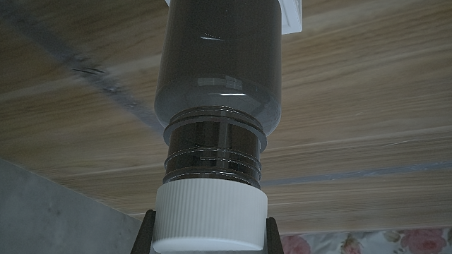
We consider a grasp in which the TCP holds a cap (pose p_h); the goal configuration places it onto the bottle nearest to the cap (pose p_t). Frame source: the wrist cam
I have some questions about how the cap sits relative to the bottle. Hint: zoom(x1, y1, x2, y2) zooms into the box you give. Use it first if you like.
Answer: zoom(110, 54, 310, 254)
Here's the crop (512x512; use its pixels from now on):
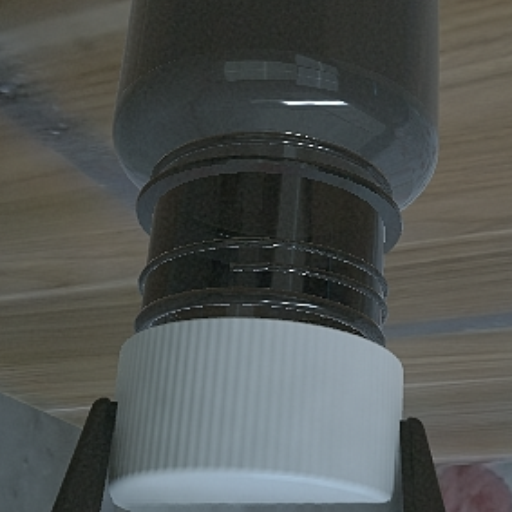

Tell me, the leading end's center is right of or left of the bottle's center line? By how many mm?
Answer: Right, 1 mm

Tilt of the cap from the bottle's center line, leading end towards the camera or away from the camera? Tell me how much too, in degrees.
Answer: 0 degrees

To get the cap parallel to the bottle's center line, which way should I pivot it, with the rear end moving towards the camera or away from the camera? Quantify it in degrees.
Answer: 0 degrees

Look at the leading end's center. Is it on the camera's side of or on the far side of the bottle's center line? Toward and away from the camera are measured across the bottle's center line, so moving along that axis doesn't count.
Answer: Far side

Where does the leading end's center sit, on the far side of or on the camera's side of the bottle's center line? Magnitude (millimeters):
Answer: Far side, 2 mm
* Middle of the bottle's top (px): (259, 346)
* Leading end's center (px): (261, 364)
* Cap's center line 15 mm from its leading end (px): (253, 479)
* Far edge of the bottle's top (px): (256, 383)
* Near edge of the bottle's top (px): (262, 301)
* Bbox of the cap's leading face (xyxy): [120, 316, 403, 403]
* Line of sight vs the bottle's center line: 72 degrees
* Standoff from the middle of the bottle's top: 2 mm
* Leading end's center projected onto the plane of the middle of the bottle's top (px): (262, 352)
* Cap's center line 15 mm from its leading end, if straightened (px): (252, 479)
